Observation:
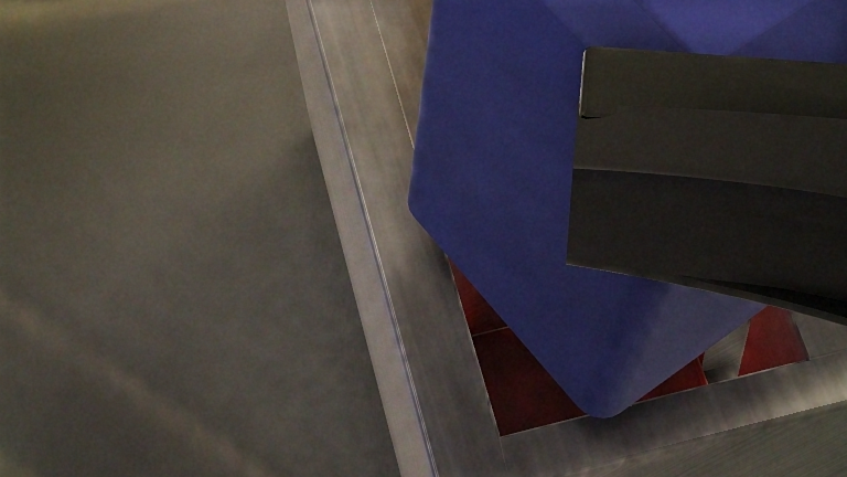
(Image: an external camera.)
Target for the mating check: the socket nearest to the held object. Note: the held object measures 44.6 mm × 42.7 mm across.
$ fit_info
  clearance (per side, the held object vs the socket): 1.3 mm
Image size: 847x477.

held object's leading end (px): (608, 233)
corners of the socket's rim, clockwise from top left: (418, 160), (702, 92), (808, 359), (498, 436)
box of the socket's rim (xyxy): [418, 92, 808, 436]
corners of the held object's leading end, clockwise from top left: (395, 198), (618, 58), (821, 268), (596, 430)
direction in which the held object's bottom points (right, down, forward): [-0.07, 0.49, 0.87]
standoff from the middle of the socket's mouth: 0.72 cm
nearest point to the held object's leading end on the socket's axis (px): (607, 231)
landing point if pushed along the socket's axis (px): (606, 257)
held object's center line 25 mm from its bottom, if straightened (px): (614, 138)

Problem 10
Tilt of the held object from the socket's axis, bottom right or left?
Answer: left

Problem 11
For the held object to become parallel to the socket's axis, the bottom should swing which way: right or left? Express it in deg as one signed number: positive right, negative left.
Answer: 7

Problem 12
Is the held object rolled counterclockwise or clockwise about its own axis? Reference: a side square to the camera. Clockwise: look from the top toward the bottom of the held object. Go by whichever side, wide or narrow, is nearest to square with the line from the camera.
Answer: clockwise

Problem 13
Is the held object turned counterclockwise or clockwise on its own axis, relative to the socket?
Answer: counterclockwise

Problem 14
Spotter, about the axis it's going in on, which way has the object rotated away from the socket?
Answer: Counterclockwise
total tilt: 7°
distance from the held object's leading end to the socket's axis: 0.03 cm
